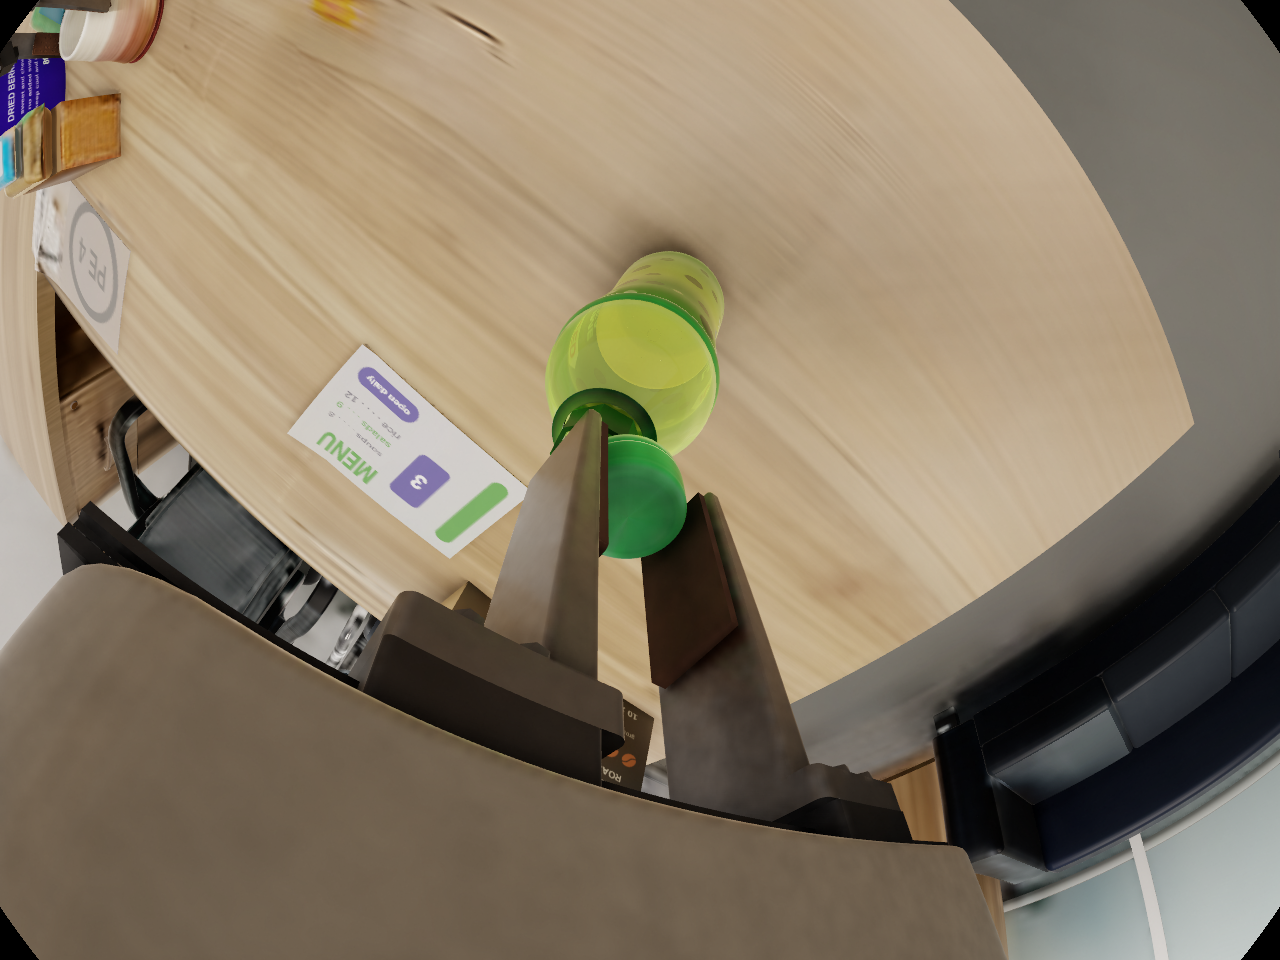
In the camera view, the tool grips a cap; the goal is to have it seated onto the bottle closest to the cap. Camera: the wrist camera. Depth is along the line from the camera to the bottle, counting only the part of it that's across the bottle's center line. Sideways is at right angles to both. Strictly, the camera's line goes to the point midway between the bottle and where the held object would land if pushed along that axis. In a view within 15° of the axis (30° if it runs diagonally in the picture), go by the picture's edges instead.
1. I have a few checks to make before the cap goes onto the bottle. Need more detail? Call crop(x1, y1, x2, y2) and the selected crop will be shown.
crop(510, 350, 760, 600)
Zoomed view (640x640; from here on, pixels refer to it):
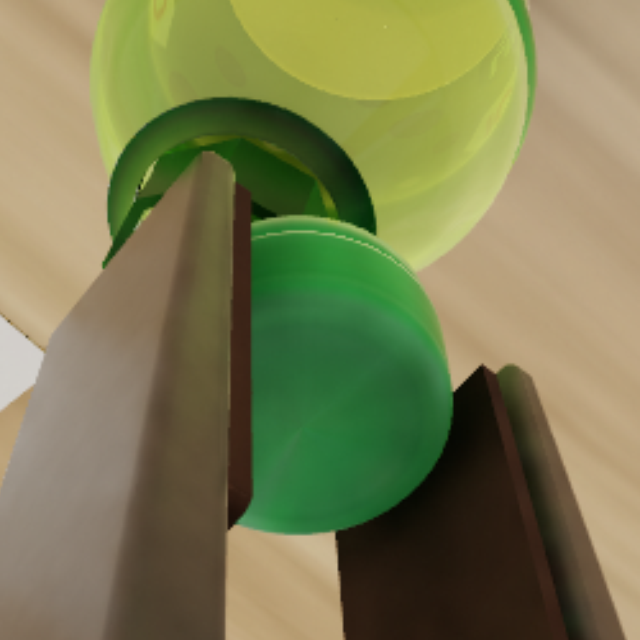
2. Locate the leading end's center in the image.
(295, 340)
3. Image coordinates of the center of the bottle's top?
(210, 283)
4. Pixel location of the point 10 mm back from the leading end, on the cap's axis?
(300, 394)
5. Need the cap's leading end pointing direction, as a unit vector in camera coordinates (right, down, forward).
[-0.06, -0.53, 0.85]
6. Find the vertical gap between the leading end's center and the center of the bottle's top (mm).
6.0 mm
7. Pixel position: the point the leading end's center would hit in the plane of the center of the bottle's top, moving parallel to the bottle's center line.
(306, 310)
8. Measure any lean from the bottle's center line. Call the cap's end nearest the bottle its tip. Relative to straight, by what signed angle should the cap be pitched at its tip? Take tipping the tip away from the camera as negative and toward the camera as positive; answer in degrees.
+5.2°
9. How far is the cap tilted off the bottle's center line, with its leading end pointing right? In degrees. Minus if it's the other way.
-12.0
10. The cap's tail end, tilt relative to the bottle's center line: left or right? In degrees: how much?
Right, 12.0°
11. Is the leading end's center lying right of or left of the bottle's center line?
Right
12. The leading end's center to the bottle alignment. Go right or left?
Left
